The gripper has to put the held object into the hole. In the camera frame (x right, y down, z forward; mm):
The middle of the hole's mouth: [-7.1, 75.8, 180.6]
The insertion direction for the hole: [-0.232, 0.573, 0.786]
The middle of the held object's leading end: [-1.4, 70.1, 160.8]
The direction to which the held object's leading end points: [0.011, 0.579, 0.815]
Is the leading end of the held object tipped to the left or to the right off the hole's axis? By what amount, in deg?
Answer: 14.0° right
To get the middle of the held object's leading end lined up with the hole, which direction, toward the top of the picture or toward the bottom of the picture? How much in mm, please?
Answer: 7.0 mm up
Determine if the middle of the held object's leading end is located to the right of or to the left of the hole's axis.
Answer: Right
